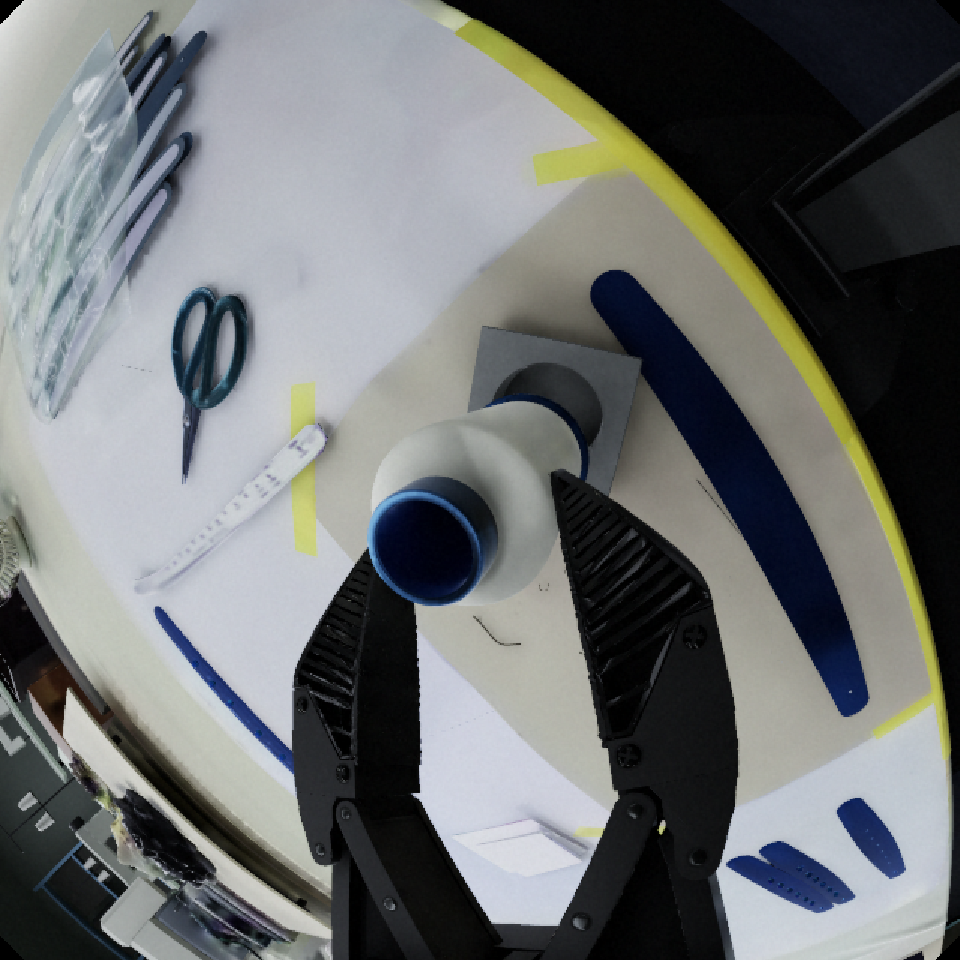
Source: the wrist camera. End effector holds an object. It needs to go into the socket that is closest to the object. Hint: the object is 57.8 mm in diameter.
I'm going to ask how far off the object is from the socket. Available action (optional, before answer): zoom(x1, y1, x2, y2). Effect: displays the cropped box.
zoom(310, 280, 640, 610)
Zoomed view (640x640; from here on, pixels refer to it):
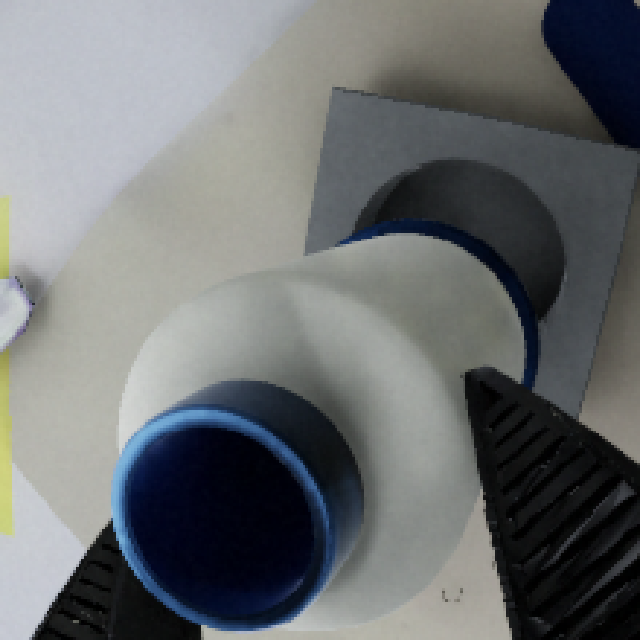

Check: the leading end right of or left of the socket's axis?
left

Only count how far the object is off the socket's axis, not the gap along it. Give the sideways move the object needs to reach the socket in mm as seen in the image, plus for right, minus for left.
+5 mm

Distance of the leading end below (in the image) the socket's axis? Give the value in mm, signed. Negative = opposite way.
12

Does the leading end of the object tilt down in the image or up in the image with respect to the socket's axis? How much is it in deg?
down, 2.6°

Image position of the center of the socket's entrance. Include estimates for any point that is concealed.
(455, 270)

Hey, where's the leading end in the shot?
(415, 344)

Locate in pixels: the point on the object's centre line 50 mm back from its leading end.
(357, 397)

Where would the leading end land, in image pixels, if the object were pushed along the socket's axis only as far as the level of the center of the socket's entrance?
(436, 313)
